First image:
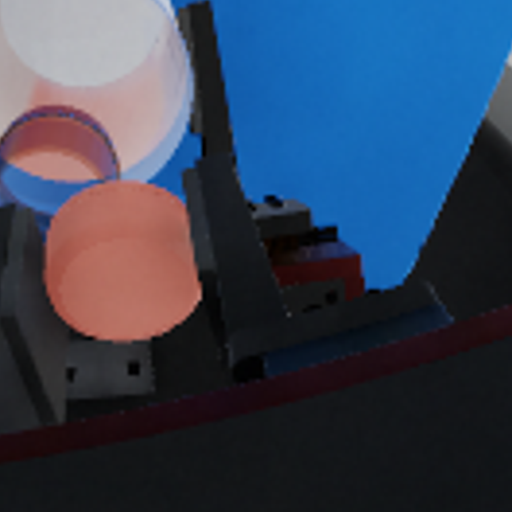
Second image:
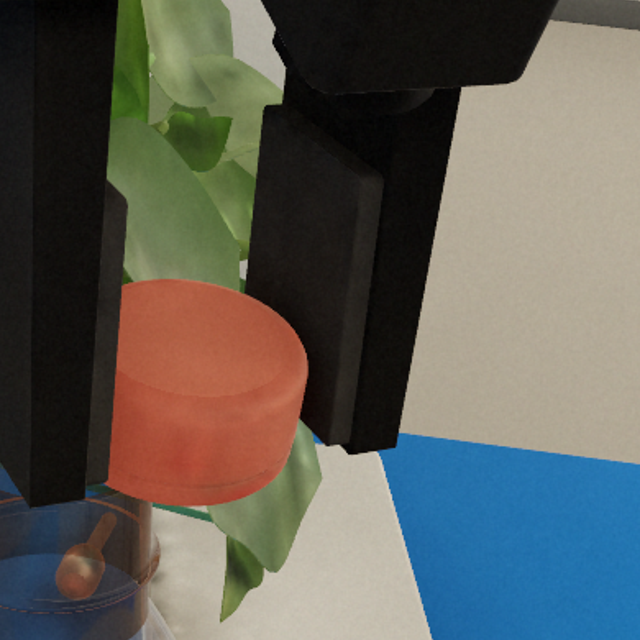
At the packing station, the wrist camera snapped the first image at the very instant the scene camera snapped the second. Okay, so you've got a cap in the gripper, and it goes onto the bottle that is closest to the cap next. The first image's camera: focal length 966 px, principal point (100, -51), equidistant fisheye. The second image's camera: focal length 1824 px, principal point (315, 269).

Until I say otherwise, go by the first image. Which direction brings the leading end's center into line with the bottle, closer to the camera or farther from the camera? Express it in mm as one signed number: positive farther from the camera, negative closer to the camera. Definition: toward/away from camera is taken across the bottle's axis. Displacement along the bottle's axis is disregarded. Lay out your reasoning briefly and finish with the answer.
The first image: leading end at (122, 239), bottle at (49, 204)
The second image: leading end at (175, 433), bottle at (55, 456)
Let g be the gap along the axis, d the offset away from the first image's camera, and s the offset to the right in the first image
s ≈ 14.8 mm
In the first image it looks 4.8 mm out along the axis: 0.44 g + 0.89 d - 0.08 s = 4.8
In the second image it looks 3.3 mm out along the axis: 0.88 g - 0.47 d + 0.01 s = 3.3
Solving: g = 5.7 mm, d = 3.9 mm
So: -3.9
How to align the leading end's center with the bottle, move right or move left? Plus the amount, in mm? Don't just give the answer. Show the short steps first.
Leading end at (122, 239), bottle at (49, 204)
Gap along the axis ≈ 5.6 mm
Pushed straight on, it lands at (122, 226)
Its miss has a component of 74.0 px right
Scale that way ≈ 4.99 px/mm
Offset = 74.0 / 4.99 = 14.8 mm
So: left, 14.8 mm
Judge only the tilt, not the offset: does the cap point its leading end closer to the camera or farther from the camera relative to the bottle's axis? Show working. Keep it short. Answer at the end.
Leading end at (122, 239)
10 mm back along its center line: (125, 272)
If it were straight, that would be at (122, 264)
The difference has a component of 8.4 px farther from the camera
At about 4.6 px/mm, that's 8.4 / 4.6 = 1.8 mm
Its rear end leans asin(1.8 / 10) = 10° that way, so its leading end points closer to the camera
So: closer
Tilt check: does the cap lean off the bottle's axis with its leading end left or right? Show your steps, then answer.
Leading end at (122, 239)
10 mm back along its center line: (125, 272)
If it were straight, that would be at (122, 264)
The difference has a component of 3.0 px right
At about 5.34 px/mm, that's 3.0 / 5.34 = 0.6 mm
Its rear end leans asin(0.6 / 10) = 3° that way, so its leading end points left
So: left
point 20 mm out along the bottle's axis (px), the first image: (42, 252)
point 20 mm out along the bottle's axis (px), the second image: (61, 313)
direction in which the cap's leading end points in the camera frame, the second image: [-0.17, 0.84, 0.52]
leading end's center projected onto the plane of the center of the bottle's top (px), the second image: (172, 472)
